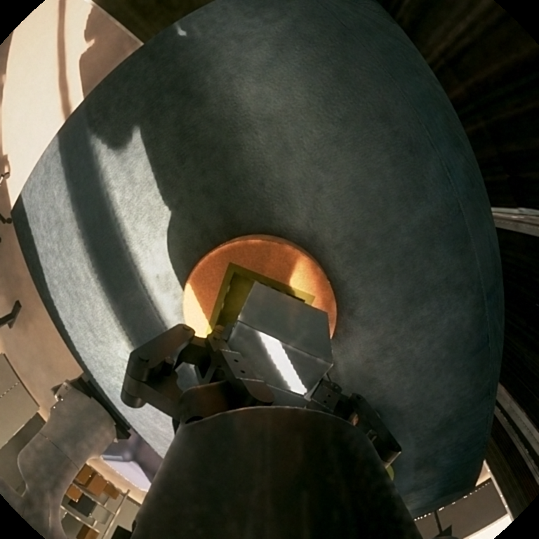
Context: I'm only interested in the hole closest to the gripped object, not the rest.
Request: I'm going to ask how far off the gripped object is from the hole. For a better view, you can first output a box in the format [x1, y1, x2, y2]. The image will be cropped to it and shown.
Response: [180, 200, 400, 420]
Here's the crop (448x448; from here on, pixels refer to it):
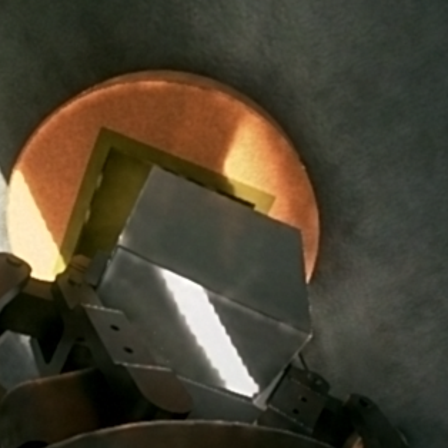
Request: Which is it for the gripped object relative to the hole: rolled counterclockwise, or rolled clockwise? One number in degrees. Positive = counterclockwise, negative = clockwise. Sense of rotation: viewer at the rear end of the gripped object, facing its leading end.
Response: -2
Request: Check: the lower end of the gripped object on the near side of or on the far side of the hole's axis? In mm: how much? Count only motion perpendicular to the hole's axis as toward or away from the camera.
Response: near side, 5.3 mm
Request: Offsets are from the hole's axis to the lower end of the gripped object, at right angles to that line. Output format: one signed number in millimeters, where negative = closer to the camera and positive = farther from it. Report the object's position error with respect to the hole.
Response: -5.3
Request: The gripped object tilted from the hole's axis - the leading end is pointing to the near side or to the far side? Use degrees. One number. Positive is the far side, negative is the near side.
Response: -1
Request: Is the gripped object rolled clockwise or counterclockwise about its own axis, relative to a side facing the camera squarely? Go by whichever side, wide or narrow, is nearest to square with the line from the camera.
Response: clockwise
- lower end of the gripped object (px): (195, 262)
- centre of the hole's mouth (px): (155, 240)
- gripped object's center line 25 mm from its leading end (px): (191, 293)
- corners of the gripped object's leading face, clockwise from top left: (154, 164), (301, 229), (231, 343), (99, 289)
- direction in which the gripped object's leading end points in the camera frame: [0.10, -0.28, 0.95]
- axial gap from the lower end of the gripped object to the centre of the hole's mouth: 21.1 mm
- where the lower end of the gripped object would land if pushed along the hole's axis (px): (199, 241)
